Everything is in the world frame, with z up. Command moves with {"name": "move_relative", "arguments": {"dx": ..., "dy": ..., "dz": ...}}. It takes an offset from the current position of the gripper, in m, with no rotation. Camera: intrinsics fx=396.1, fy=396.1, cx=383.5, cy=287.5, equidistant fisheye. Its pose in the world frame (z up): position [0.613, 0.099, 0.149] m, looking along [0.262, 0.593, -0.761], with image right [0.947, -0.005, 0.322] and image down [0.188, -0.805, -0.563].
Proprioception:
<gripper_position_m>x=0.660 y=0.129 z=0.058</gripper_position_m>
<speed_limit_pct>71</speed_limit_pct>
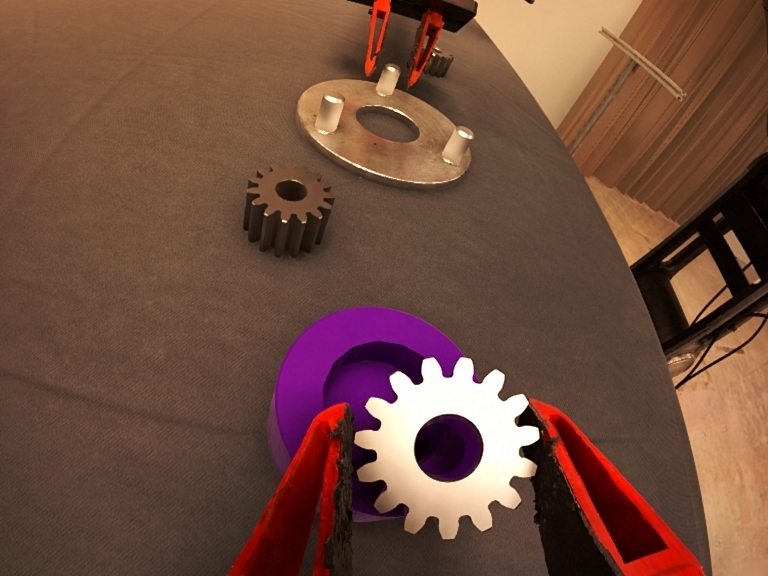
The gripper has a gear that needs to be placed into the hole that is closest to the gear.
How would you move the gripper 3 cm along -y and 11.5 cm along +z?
{"name": "move_relative", "arguments": {"dx": 0.000, "dy": -0.030, "dz": 0.115}}
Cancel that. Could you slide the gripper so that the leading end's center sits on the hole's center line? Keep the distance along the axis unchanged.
{"name": "move_relative", "arguments": {"dx": -0.010, "dy": 0.017, "dz": 0.000}}
